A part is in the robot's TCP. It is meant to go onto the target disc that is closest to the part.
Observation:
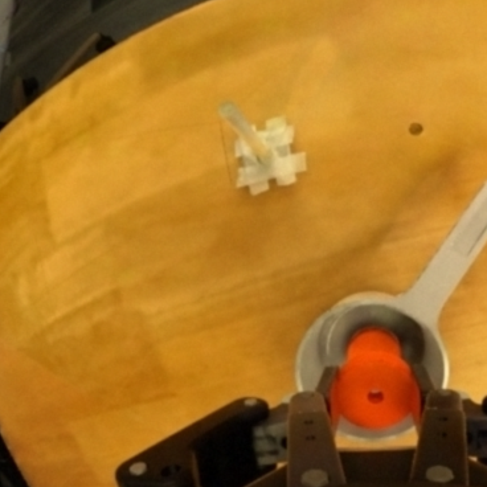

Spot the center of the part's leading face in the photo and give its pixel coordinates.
[374, 385]
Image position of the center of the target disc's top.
[374, 355]
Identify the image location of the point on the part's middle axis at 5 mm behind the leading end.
[375, 391]
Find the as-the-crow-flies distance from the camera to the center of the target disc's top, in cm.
25.2 cm
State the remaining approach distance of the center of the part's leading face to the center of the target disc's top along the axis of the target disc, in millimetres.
Unclear at this size: about 57 to 83 mm. A closer look would settle it.
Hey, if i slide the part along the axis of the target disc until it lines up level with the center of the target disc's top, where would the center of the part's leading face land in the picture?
[372, 338]
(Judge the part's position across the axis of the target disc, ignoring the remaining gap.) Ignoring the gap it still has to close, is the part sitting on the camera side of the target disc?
Yes
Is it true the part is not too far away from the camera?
Yes
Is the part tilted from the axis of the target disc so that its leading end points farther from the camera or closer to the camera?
Closer
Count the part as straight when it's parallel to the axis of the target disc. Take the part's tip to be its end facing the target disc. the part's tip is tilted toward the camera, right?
yes
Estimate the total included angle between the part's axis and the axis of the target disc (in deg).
7 degrees
